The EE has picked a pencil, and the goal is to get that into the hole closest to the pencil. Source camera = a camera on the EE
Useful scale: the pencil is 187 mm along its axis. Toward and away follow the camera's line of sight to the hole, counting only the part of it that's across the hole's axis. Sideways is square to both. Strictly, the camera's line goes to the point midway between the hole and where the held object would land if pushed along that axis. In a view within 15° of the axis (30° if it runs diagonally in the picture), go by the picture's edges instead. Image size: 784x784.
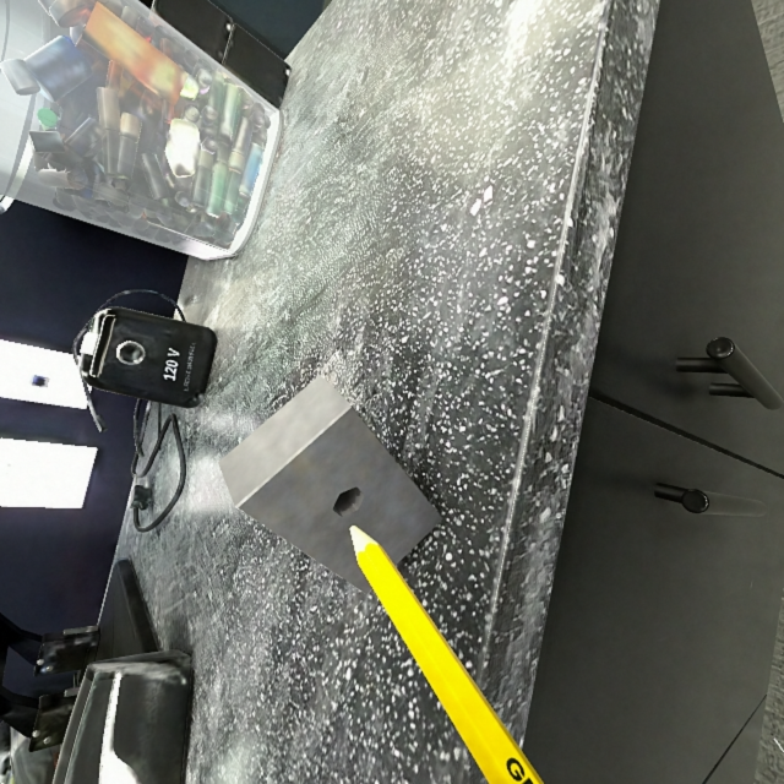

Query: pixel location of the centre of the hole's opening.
(349, 502)
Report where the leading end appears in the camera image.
(352, 527)
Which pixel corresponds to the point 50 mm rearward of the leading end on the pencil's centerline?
(465, 703)
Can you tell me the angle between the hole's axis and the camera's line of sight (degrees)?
48 degrees
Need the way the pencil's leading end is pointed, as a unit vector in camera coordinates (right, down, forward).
[-0.50, -0.41, 0.76]
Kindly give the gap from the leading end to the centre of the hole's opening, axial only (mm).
10.7 mm
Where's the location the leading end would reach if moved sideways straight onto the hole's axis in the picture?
(365, 524)
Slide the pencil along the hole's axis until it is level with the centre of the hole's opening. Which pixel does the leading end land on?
(336, 504)
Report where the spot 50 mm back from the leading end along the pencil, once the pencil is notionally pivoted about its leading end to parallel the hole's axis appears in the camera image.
(470, 699)
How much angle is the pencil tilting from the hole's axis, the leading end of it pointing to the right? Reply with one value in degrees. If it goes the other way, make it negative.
1
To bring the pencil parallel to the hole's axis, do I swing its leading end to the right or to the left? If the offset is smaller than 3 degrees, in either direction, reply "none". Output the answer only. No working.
none
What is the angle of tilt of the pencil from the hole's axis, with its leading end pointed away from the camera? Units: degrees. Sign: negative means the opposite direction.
1
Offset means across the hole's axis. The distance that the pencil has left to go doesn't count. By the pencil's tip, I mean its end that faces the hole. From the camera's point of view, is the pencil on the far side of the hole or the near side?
The near side
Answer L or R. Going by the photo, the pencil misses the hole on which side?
L
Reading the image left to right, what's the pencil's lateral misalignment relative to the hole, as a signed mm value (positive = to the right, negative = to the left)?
-3.4 mm
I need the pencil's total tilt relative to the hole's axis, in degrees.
2 degrees
